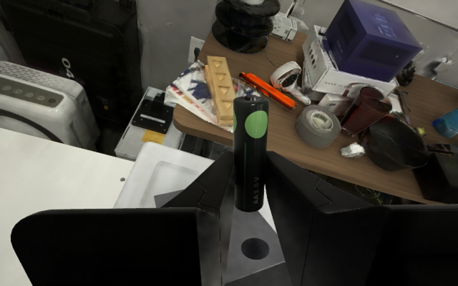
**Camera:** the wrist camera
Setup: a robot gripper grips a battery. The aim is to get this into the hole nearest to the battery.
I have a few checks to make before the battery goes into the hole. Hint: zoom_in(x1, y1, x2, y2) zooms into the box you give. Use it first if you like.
zoom_in(150, 36, 400, 286)
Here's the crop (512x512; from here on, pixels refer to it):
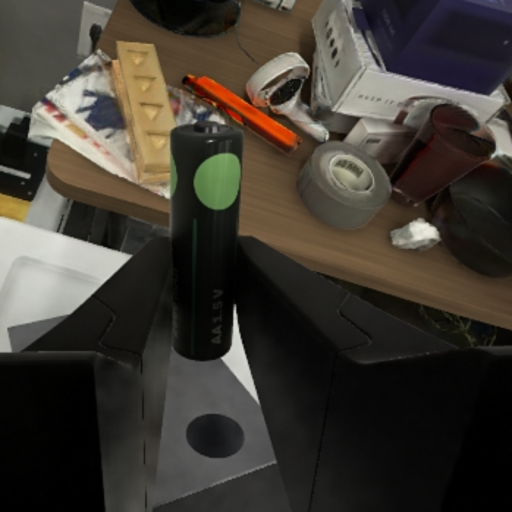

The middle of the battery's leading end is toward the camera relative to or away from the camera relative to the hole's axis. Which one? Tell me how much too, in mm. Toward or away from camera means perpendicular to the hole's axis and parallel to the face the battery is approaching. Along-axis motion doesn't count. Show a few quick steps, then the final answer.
Leading end at (200, 343), hole at (215, 434)
Gap along the axis ≈ 30.4 mm
Pushed straight in, it lands at (198, 444)
Its miss has a component of 11.0 px toward the camera
Scale that way ≈ 3.05 px/mm
Offset = 11.0 / 3.05 = 3.6 mm
=> 3.6 mm toward

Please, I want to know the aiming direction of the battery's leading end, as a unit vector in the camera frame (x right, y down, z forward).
[0.01, 0.93, 0.37]

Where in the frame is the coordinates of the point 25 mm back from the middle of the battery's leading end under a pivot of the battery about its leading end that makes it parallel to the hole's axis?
(202, 244)

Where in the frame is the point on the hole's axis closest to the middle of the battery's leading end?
(218, 335)
